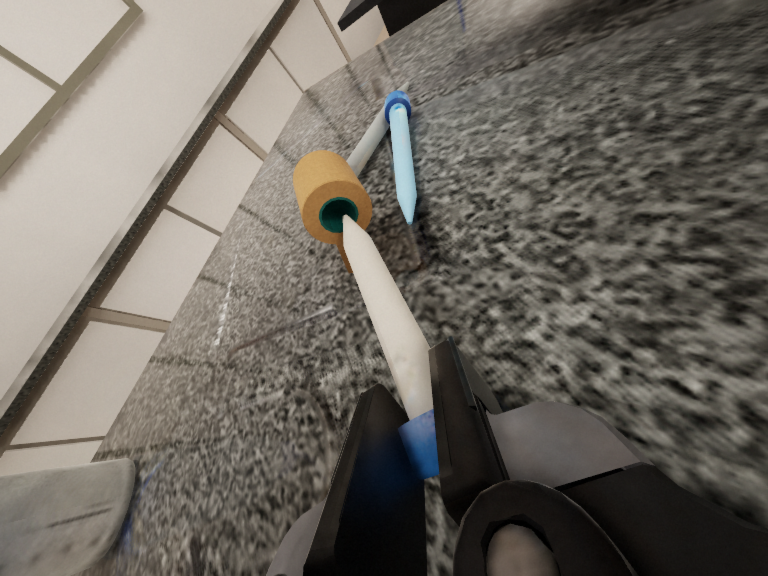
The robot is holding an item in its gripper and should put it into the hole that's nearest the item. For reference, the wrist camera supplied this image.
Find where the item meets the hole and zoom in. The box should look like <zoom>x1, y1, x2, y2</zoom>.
<zoom>280, 160, 390, 270</zoom>
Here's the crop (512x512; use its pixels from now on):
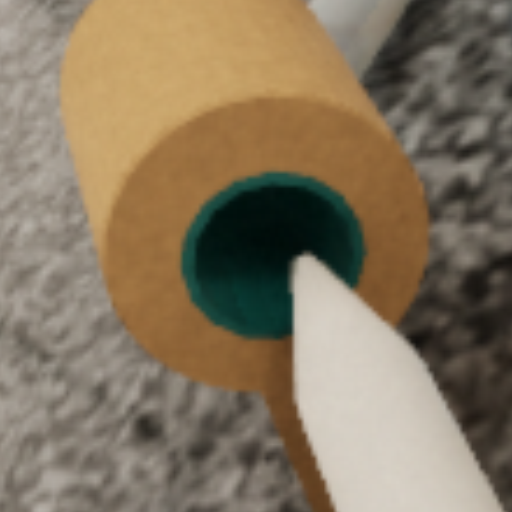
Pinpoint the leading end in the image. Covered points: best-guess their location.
(305, 266)
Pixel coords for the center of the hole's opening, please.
(275, 260)
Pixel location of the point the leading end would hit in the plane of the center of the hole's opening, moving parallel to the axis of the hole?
(298, 251)
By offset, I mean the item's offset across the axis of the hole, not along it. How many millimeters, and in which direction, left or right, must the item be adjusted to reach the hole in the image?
2.7 mm, left
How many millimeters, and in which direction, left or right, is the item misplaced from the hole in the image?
2.7 mm, right
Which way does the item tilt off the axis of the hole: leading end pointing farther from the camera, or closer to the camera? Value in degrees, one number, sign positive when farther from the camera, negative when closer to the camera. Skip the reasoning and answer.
-1
